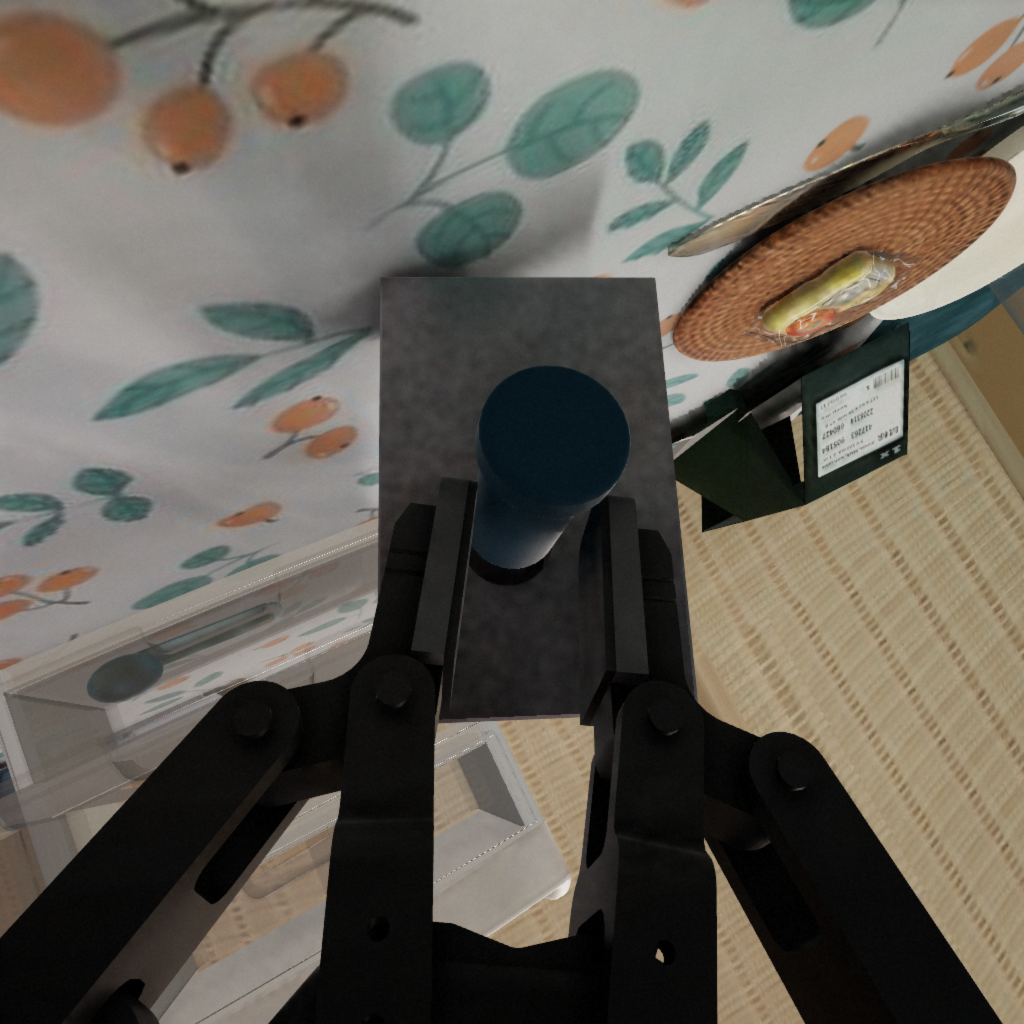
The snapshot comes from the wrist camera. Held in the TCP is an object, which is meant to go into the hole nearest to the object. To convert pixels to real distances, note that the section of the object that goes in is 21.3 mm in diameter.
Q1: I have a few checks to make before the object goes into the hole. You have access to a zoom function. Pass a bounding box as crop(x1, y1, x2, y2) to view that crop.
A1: crop(370, 370, 640, 640)
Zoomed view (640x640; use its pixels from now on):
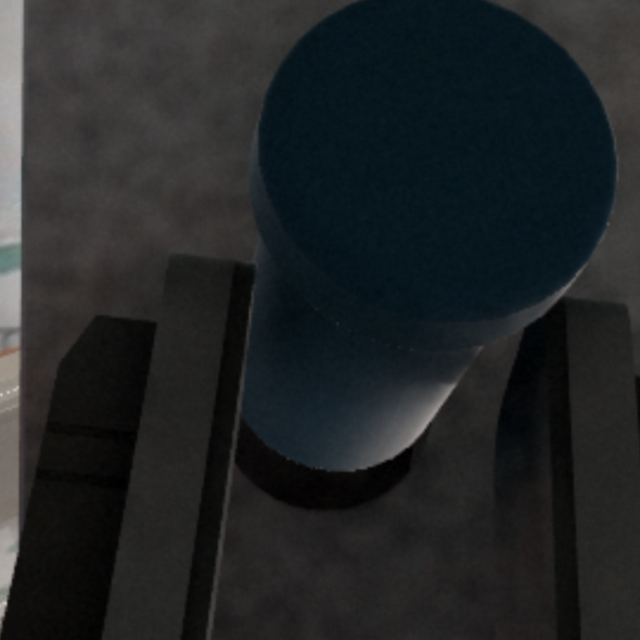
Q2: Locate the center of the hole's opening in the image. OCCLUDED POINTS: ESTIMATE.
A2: [324, 403]
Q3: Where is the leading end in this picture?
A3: [334, 366]
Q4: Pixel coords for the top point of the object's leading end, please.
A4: [332, 266]
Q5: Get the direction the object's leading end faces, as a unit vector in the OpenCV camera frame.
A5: [-0.17, 0.35, 0.92]
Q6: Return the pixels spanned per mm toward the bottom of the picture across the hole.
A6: 9.2
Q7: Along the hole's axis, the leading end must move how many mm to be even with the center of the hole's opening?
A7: Unclear from nearly end-on: roughly 6 to 25 mm. A look from the side would settle it.
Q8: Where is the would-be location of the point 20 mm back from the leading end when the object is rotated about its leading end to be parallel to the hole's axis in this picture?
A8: [348, 312]
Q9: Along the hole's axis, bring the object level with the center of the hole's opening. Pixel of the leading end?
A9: [325, 400]
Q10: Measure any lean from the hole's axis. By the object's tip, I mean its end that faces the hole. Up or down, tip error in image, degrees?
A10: Down 6°
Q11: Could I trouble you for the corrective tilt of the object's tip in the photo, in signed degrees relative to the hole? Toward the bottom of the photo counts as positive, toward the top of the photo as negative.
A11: -6°
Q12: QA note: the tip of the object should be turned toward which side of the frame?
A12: Right
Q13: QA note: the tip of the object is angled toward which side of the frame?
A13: Left
